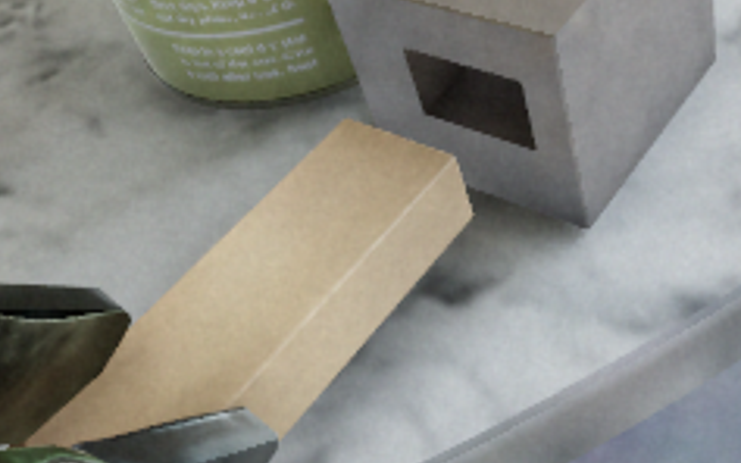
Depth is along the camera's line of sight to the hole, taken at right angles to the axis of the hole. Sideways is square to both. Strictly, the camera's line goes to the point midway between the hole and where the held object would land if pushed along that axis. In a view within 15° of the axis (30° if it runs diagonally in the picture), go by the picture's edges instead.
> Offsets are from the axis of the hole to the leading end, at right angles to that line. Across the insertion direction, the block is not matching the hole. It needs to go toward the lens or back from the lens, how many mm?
Toward the lens, 2 mm.
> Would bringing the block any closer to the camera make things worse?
No
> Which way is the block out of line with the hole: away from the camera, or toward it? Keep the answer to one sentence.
It is out of line away from the camera.
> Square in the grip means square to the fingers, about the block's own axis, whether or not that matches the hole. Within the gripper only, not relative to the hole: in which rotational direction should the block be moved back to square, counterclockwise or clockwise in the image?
Clockwise
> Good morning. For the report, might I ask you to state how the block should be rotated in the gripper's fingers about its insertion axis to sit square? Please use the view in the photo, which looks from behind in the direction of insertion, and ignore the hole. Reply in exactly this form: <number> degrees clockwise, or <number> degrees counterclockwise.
20 degrees clockwise
